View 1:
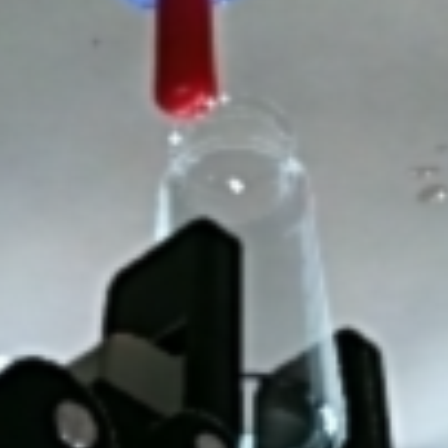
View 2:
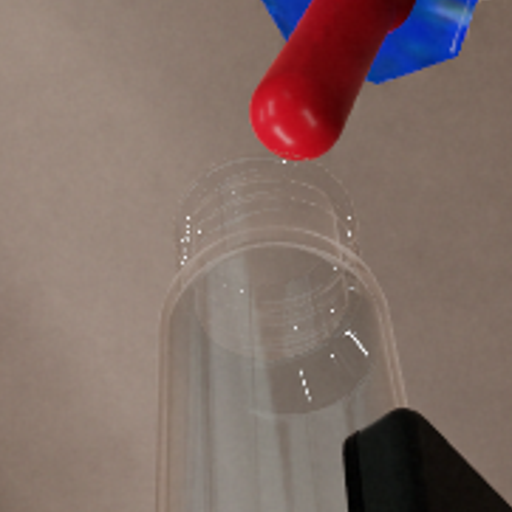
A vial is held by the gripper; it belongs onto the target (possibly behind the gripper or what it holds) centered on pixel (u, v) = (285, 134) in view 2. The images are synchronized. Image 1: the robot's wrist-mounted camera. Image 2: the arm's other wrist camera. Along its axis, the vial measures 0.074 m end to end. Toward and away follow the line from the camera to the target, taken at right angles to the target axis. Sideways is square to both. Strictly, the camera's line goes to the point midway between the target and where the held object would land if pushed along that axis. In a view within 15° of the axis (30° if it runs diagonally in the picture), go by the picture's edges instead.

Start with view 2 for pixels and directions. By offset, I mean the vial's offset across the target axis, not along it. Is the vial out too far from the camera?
Yes
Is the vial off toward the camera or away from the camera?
away from the camera
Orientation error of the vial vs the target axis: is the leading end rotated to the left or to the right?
left
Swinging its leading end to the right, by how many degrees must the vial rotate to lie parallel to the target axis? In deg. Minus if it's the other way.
+20
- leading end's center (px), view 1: (233, 140)
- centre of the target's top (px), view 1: (185, 112)
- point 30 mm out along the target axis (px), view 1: (189, 247)
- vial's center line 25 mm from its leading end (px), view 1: (236, 222)
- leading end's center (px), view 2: (264, 223)
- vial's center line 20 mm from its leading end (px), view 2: (274, 336)
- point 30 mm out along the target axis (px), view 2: (203, 282)
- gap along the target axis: 7.3 mm
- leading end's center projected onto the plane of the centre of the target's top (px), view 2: (281, 190)
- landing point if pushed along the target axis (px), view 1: (231, 109)
